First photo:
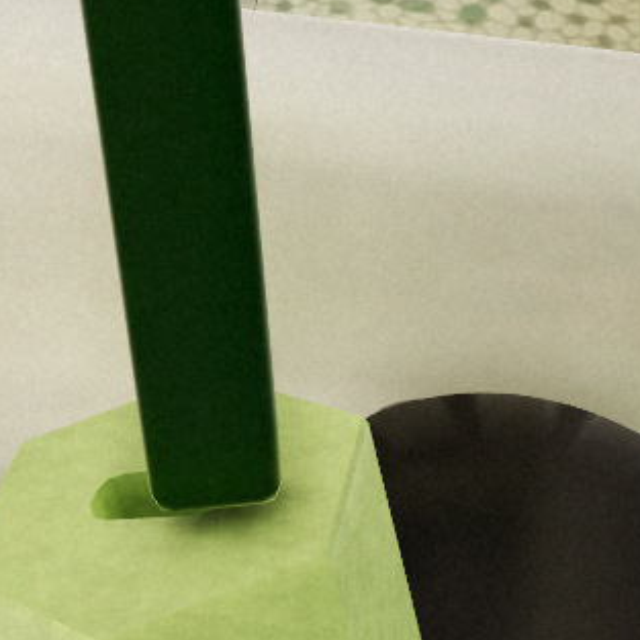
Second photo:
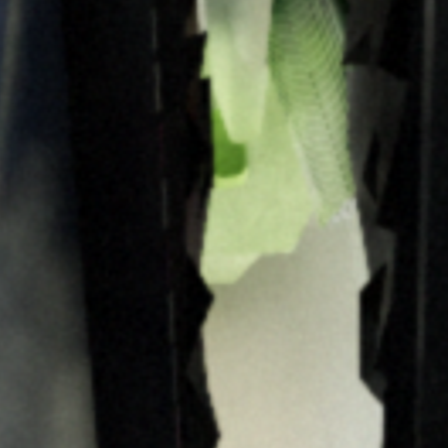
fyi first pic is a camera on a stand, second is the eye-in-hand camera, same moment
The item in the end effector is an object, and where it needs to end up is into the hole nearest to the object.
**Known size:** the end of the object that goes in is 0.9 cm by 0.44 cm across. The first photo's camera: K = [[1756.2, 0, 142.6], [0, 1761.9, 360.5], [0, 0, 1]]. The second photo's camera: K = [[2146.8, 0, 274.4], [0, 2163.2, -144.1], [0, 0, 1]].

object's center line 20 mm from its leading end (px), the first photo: (188, 241)
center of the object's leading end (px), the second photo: (237, 108)
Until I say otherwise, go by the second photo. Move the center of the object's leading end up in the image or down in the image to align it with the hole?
down
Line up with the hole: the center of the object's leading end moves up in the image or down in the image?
down
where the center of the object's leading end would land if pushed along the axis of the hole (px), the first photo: (220, 506)
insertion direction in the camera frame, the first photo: [0.26, 0.83, 0.49]
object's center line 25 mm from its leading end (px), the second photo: (237, 87)
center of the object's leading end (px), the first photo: (217, 496)
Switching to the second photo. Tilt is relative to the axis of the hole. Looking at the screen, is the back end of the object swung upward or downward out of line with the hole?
upward
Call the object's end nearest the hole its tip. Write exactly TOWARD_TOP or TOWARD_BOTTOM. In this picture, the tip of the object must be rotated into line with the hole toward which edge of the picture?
TOWARD_TOP
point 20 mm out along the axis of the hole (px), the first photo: (80, 245)
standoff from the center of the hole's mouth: 0.9 mm
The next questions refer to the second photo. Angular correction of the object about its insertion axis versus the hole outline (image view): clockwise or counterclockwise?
clockwise
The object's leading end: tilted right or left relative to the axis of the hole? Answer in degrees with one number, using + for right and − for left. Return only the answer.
-0.5
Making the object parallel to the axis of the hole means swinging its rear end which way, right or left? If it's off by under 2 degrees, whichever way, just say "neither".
neither
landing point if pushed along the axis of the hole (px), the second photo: (237, 108)
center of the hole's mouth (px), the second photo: (224, 148)
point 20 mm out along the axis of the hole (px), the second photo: (221, 162)
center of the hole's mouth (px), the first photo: (159, 493)
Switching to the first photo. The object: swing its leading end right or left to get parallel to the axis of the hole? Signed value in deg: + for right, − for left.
8.0
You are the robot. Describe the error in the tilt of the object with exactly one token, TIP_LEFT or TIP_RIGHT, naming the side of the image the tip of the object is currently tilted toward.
TIP_LEFT
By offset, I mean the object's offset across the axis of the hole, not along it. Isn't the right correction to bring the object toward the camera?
No
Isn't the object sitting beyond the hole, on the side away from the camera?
No
